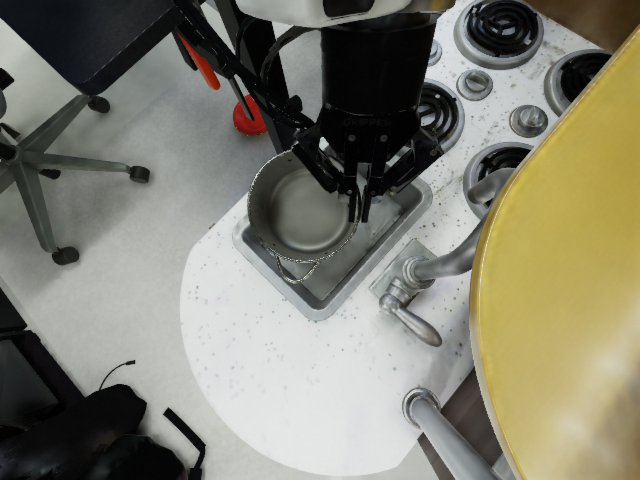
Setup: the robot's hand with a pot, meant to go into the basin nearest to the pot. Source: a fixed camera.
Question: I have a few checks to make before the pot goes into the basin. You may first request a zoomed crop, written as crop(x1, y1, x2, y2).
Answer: crop(110, 70, 500, 460)
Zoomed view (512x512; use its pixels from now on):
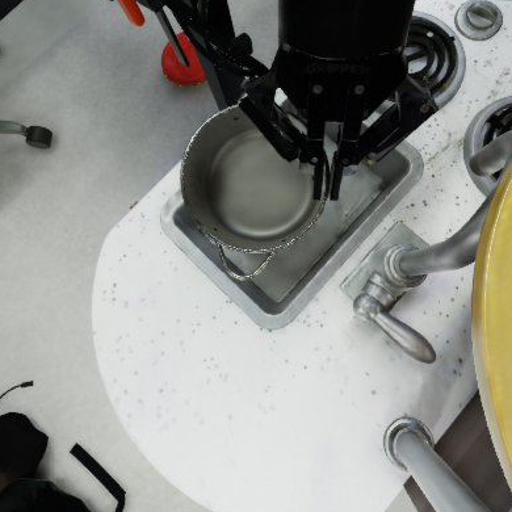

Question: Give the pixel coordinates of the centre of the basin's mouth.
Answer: (291, 191)

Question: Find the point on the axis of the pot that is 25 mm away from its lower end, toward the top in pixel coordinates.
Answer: (259, 182)

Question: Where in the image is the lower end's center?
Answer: (262, 184)

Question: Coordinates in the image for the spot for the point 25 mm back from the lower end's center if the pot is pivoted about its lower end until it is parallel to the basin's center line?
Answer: (259, 175)

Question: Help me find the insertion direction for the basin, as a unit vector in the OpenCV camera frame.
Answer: [0.06, 0.21, 0.98]

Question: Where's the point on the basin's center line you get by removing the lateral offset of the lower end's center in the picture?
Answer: (290, 184)

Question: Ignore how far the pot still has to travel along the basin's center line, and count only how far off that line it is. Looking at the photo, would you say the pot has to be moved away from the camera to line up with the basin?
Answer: No

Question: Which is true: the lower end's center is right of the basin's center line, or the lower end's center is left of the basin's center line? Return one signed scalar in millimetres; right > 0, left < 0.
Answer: -28.7

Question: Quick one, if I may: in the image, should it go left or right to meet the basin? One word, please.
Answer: right

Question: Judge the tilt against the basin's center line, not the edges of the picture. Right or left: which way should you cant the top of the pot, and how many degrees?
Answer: Right, 3 degrees

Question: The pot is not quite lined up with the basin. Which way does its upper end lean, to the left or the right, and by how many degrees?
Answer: To the left, 3°

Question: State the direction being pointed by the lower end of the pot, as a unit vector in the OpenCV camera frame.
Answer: [0.08, -0.03, 1.00]

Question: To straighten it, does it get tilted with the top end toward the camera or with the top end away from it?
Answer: Top away

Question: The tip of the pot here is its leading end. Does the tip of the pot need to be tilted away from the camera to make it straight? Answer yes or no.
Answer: no

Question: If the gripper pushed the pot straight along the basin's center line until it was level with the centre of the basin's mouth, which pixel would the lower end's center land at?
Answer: (264, 191)

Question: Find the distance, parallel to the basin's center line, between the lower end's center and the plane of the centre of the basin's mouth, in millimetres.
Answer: Hard to tell at this size: probably 11 to 51 mm. A closer look would settle it.
